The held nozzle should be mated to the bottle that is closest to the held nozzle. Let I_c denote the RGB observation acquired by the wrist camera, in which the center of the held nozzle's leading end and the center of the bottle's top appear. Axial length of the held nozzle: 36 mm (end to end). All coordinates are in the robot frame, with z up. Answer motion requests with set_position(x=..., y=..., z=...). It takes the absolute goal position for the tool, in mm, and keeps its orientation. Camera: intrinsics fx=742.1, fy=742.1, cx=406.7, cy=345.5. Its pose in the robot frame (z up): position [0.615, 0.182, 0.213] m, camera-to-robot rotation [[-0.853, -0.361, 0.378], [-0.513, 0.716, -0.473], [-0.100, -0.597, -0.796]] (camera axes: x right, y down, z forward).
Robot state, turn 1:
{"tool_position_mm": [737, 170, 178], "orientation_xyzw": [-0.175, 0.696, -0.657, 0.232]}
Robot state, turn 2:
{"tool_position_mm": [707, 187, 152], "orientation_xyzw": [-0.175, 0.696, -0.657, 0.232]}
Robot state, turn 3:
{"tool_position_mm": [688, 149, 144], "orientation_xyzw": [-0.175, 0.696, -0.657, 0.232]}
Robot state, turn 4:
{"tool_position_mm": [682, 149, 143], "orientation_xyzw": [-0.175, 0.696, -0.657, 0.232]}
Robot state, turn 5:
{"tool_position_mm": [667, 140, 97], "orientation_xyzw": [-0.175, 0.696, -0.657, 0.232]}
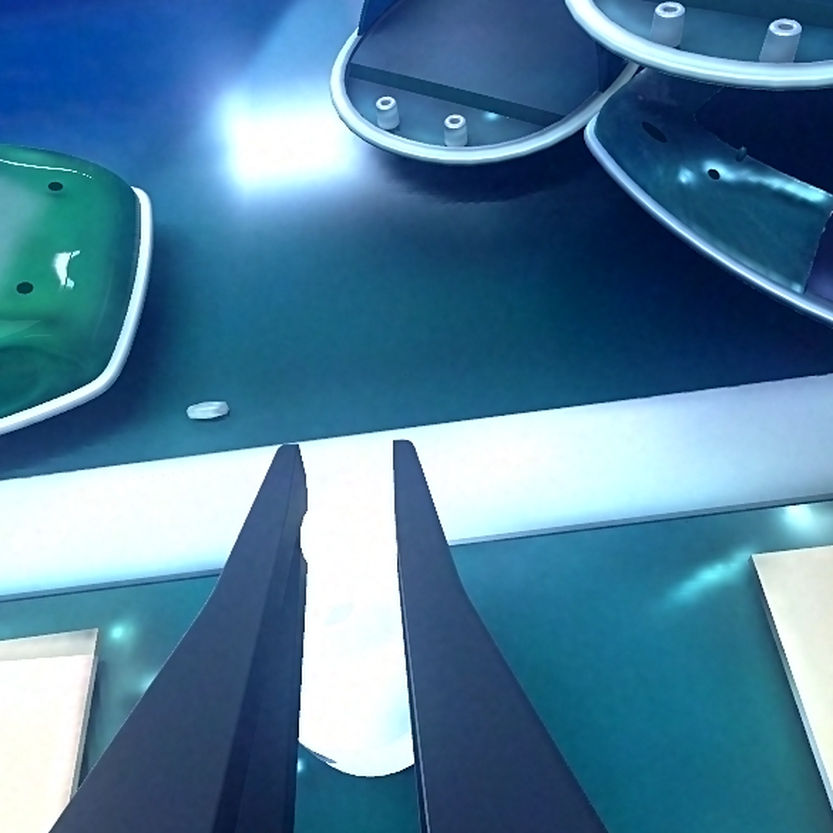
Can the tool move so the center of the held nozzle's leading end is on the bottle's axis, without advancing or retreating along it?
set_position(x=669, y=148, z=97)

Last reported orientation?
[-0.175, 0.696, -0.657, 0.232]

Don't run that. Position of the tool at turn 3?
[688, 149, 144]
